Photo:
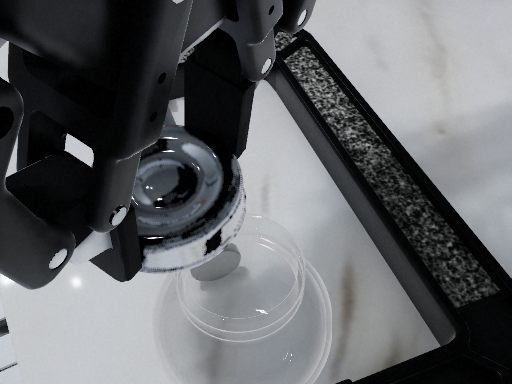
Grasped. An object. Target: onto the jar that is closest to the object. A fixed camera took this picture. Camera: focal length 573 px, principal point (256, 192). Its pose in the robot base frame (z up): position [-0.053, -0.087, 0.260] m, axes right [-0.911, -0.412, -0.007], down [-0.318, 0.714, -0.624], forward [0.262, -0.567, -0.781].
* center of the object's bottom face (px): (168, 206)
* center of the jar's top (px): (239, 263)
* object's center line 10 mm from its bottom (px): (164, 187)
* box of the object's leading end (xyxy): [89, 148, 246, 274]
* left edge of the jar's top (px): (173, 273)
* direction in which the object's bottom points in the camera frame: [0.02, 0.62, 0.79]
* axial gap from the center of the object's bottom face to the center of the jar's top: 26.0 mm
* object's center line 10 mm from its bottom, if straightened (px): (164, 187)
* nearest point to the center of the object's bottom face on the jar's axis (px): (237, 221)
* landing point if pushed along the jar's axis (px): (177, 248)

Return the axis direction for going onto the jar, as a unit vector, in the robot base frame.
[0.00, 0.00, -1.00]

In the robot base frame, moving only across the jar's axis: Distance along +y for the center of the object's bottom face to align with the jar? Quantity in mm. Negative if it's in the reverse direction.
-3.5

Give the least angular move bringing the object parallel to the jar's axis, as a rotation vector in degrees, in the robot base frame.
[1, 0, 0]

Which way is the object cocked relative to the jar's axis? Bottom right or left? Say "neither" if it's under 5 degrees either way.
neither

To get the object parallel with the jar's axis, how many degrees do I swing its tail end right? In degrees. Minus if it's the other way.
0.8

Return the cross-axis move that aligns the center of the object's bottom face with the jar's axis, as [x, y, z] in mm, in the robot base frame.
[-24.0, -3.5, 0.0]

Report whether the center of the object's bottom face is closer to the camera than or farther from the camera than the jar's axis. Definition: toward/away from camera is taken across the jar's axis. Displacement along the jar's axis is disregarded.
farther

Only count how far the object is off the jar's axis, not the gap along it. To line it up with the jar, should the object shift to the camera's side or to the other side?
the camera's side

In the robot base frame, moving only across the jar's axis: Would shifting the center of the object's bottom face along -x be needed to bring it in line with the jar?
yes
